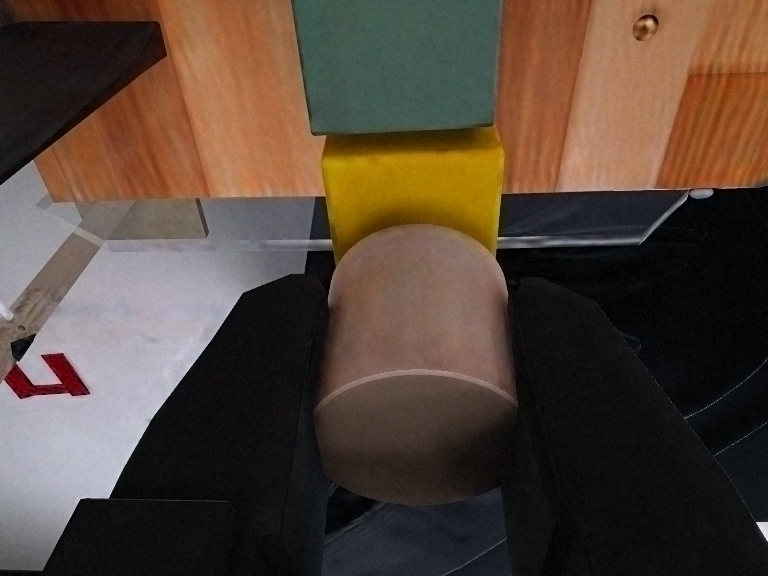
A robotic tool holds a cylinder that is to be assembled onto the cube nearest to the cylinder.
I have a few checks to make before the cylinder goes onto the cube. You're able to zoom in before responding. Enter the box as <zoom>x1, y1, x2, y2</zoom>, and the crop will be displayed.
<zoom>130, 90, 600, 560</zoom>
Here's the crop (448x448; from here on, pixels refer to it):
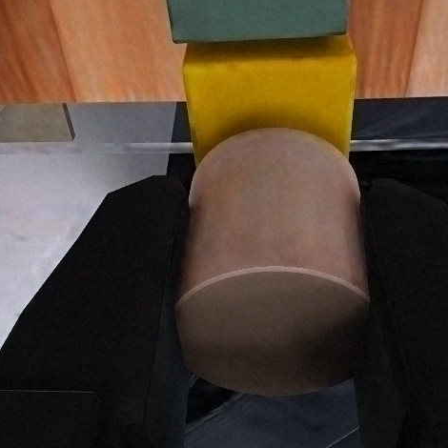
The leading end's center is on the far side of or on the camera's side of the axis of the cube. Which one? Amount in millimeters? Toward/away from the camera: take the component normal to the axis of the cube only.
Far side, 7 mm
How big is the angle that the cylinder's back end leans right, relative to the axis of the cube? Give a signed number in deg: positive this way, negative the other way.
-1
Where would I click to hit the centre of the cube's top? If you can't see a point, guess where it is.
[270, 133]
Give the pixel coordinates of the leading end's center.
[274, 194]
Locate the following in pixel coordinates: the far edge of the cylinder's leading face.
[276, 251]
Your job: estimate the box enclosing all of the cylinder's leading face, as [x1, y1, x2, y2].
[191, 124, 357, 251]
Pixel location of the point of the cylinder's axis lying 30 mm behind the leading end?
[274, 341]
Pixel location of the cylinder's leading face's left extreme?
[192, 196]
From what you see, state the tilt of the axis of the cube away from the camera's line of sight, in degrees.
34 degrees
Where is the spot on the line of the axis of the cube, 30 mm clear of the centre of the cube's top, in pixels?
[275, 254]
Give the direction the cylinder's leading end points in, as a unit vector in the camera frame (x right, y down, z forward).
[0.04, -0.64, 0.77]
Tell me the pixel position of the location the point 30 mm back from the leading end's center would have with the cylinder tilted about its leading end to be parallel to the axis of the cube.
[279, 341]
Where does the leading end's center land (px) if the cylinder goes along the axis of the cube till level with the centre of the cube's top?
[272, 162]
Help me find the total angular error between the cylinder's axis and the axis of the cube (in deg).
1 degree
